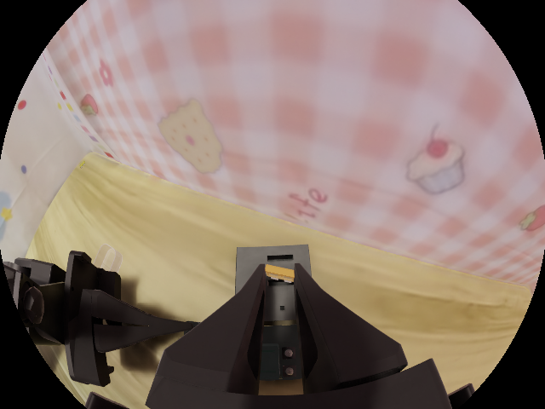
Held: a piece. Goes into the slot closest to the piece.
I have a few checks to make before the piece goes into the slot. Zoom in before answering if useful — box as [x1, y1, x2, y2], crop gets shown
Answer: [240, 220, 340, 320]
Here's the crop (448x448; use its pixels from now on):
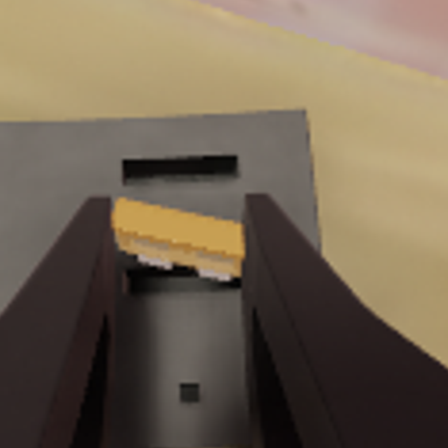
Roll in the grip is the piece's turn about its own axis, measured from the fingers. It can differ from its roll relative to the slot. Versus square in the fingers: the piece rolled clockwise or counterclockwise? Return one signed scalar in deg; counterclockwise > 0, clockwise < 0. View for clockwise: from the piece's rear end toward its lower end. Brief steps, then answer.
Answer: Across its lower end, its midline runs from (139, 260) to (230, 279)
Square in the fingers, that would run from (137, 271) to (231, 268)
So it's rolled about 15° clockwise
Answer: -15
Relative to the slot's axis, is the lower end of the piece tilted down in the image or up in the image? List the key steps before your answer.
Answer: Lower end at (184, 270)
10 mm back along its center line: (182, 247)
If it were straight, that would be at (184, 257)
The difference has a component of 10.3 px up in the image
At about 6.92 px/mm, that's 10.3 / 6.92 = 1.5 mm
Its rear end leans asin(1.5 / 10) = 9° that way, so its lower end points down in the image
Answer: Down
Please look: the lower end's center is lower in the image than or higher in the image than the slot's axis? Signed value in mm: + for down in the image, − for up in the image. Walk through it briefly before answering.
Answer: Lower end at (184, 270), slot at (185, 279)
Gap along the axis ≈ 5.7 mm
Pushed straight in, it lands at (184, 276)
Its miss has a component of 2.7 px up in the image
Scale that way ≈ 6.18 px/mm
Offset = 2.7 / 6.18 = 0.4 mm
Answer: -0.4
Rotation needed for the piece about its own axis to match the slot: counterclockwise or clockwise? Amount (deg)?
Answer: Counterclockwise, 16°
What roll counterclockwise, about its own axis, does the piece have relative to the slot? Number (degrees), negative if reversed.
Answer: -16
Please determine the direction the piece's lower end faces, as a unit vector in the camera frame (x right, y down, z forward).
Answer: [0.07, 0.66, 0.75]
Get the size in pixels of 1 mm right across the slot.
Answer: 6.5
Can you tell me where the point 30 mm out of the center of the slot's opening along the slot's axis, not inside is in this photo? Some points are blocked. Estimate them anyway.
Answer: (183, 239)
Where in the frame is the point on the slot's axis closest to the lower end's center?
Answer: (184, 273)
